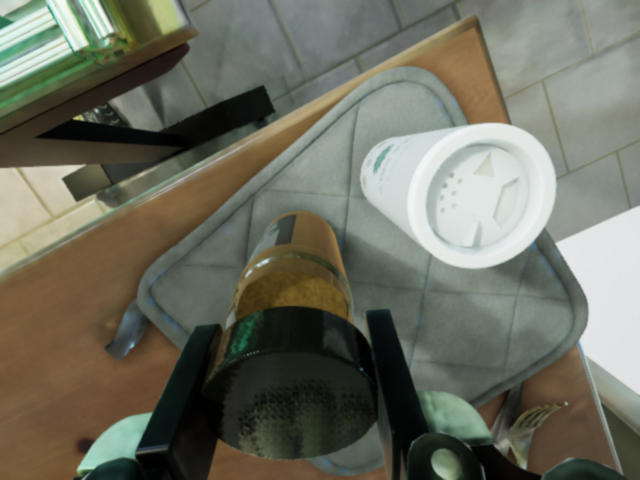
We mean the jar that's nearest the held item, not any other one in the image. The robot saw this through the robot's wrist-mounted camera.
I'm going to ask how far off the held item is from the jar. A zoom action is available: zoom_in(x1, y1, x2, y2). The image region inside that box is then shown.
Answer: zoom_in(150, 200, 410, 460)
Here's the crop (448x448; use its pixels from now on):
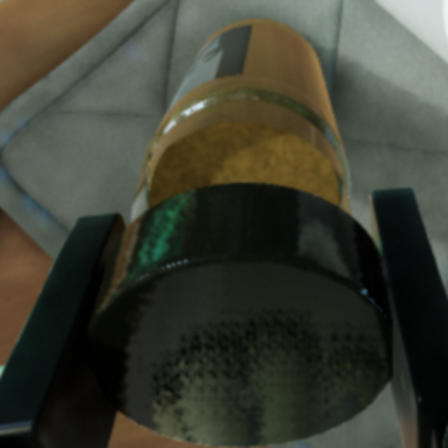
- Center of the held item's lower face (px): [247, 285]
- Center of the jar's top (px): [244, 200]
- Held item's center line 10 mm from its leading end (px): [244, 343]
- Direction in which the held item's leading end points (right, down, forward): [-0.04, -0.50, 0.87]
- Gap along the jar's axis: 21.8 mm
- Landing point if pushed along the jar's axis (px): [252, 214]
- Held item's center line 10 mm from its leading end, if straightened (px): [243, 331]
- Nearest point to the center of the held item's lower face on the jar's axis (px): [237, 268]
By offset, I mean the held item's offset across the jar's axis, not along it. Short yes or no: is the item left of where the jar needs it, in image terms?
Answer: No
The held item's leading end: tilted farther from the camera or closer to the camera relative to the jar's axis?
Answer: Closer
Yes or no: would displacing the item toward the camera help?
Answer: Yes
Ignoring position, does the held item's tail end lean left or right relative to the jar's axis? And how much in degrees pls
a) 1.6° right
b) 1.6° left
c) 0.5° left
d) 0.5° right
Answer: a
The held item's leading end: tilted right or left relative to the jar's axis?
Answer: Left
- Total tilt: 13.7°
